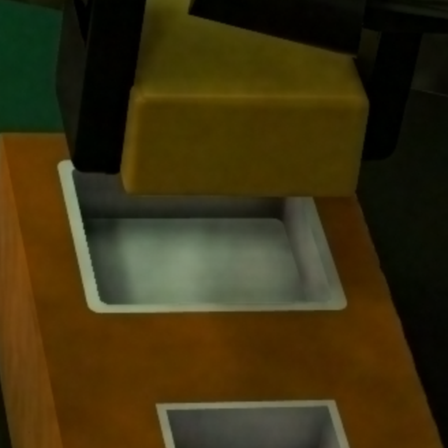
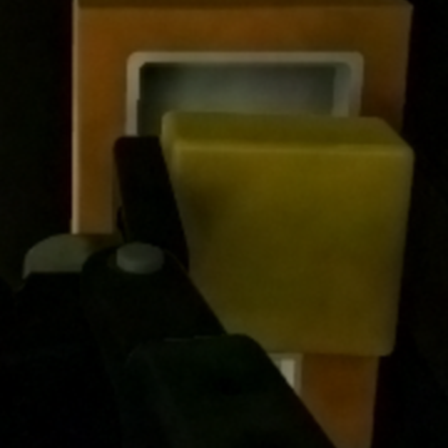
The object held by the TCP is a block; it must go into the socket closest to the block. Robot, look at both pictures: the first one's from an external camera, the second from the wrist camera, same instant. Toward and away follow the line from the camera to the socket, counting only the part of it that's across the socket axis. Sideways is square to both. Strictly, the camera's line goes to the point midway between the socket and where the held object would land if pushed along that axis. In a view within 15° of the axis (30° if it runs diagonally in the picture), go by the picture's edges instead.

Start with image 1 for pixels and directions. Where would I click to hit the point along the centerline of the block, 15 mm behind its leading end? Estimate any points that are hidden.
(236, 48)
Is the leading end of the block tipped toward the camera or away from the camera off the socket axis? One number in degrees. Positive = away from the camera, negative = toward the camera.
-4
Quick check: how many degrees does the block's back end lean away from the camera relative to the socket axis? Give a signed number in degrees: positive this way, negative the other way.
4
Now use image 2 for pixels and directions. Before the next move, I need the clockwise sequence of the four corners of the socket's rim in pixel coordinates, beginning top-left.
(139, 62), (352, 61), (337, 243), (134, 243)
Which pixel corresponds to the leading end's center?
(265, 210)
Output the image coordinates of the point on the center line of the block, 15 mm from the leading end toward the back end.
(285, 249)
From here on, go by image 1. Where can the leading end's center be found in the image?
(224, 141)
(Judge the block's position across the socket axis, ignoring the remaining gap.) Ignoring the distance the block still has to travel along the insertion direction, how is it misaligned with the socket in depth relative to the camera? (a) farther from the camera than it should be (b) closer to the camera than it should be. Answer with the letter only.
b
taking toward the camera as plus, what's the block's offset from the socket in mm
+1.3 mm
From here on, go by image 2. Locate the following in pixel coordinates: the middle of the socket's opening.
(240, 155)
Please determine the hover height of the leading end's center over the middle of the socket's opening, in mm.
17.7 mm
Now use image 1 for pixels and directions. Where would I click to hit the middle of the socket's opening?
(199, 233)
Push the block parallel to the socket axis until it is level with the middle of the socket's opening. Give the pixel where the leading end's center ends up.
(207, 240)
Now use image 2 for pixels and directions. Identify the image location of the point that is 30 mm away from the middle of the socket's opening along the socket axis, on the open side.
(276, 237)
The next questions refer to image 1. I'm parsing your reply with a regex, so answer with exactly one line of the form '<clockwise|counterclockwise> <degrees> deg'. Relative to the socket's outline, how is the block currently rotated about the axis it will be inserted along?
clockwise 2 deg
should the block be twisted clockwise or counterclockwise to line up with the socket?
counterclockwise
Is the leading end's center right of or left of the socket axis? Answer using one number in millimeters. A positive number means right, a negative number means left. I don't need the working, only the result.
1.3
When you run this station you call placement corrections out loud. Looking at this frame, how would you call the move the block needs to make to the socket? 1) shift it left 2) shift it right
1
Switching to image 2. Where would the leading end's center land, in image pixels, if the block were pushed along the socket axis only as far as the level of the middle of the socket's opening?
(245, 164)
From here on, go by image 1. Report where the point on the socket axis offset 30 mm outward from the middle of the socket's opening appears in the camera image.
(228, 62)
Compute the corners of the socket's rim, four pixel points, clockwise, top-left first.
(70, 167), (290, 167), (334, 302), (100, 304)
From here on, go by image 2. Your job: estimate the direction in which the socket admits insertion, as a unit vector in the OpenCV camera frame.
[0.01, -0.29, 0.96]
